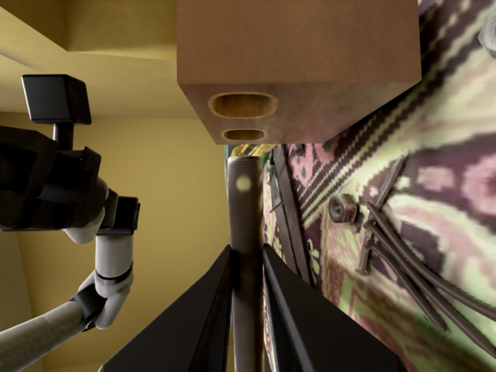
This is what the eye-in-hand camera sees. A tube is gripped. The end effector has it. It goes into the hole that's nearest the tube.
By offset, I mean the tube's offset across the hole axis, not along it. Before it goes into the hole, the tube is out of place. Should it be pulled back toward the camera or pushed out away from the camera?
Pulled back
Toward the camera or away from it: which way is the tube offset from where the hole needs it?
Away
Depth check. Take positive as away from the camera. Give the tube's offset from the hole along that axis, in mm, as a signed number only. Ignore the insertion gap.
+8.1
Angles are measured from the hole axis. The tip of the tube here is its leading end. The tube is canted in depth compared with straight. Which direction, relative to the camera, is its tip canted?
Toward the camera
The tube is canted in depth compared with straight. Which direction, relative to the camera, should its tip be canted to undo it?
Away from the camera
